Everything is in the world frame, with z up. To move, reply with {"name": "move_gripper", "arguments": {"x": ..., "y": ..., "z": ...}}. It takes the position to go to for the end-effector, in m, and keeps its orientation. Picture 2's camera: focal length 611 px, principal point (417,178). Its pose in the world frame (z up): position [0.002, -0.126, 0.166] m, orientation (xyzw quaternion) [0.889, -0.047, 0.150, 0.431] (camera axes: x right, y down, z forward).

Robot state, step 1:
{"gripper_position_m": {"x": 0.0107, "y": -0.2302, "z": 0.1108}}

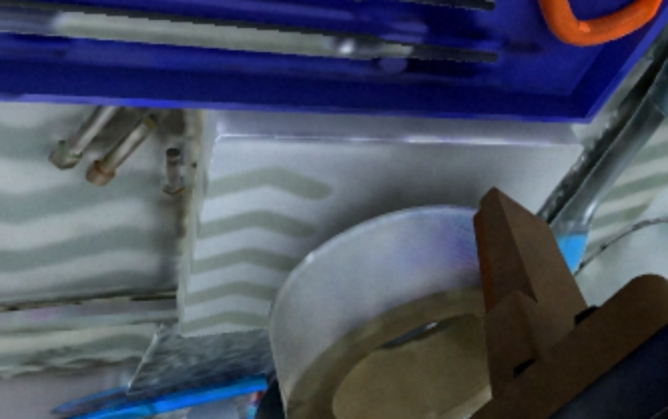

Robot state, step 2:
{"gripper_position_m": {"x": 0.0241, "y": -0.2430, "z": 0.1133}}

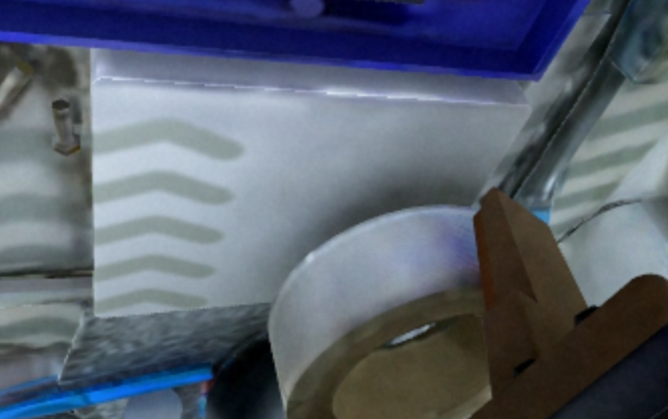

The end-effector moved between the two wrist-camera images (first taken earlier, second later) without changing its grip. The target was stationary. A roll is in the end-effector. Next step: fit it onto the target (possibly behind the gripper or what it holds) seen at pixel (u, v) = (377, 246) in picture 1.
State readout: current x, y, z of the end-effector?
{"x": 0.0241, "y": -0.2430, "z": 0.1133}
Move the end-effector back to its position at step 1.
{"name": "move_gripper", "arguments": {"x": 0.0107, "y": -0.2302, "z": 0.1108}}
